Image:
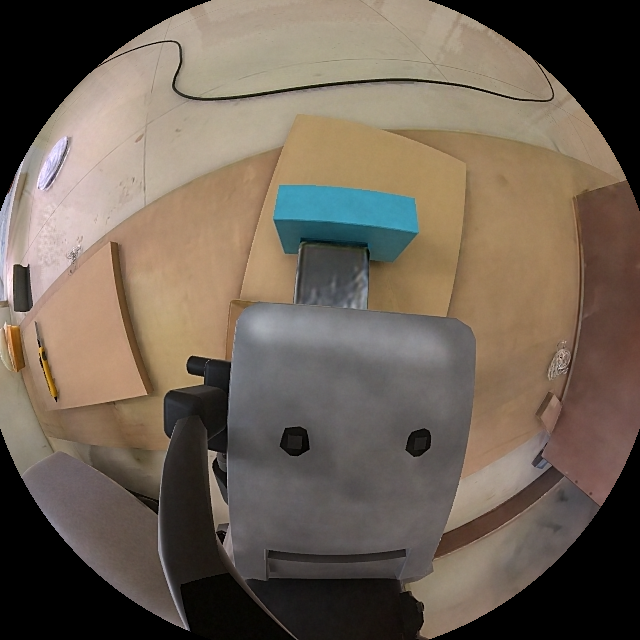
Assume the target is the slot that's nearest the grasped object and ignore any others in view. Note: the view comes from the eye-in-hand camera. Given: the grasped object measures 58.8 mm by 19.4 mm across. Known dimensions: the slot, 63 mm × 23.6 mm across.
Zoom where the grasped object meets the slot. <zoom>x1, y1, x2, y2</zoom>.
<zoom>260, 190, 400, 330</zoom>
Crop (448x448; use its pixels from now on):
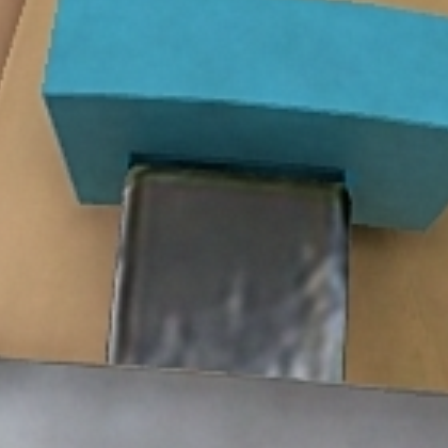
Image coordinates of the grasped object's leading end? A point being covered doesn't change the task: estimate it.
[238, 183]
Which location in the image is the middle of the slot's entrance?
[239, 178]
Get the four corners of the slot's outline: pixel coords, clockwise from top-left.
[120, 151], [362, 170], [343, 205], [126, 188]
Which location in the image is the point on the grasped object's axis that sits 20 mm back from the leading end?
[233, 253]
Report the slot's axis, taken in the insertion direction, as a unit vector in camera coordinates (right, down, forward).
[0.07, -0.99, 0.13]
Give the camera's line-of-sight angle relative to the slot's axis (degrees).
64
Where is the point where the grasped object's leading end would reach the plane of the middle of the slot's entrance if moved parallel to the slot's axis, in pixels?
[238, 171]
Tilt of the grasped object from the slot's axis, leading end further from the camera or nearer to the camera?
Nearer
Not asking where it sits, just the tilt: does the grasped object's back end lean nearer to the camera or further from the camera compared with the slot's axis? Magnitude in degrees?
3 degrees further
